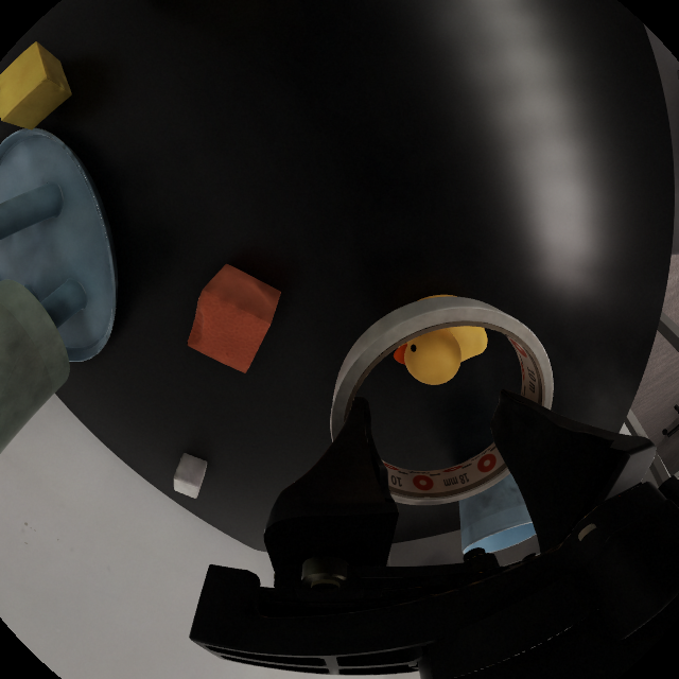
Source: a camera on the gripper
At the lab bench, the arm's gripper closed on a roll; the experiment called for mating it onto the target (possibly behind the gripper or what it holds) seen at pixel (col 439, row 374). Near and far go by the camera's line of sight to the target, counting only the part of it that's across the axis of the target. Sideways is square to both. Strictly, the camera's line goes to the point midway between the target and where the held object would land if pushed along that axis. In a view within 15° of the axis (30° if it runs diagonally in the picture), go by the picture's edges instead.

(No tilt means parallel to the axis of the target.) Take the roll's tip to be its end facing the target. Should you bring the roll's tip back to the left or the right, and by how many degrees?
The right, 5°
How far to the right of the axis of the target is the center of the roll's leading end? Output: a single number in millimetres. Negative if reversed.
-3
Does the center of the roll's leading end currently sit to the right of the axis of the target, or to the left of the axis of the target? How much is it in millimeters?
Left, 3 mm
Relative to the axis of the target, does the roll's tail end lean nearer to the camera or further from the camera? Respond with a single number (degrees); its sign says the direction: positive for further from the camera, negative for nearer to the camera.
-16
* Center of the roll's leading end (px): [440, 402]
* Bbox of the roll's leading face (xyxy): [334, 295, 533, 479]
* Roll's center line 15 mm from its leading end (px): [449, 422]
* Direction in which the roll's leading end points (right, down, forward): [0.06, -0.32, 0.95]
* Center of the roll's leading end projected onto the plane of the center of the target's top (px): [432, 376]
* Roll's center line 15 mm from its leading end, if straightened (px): [449, 430]
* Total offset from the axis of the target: 3 mm
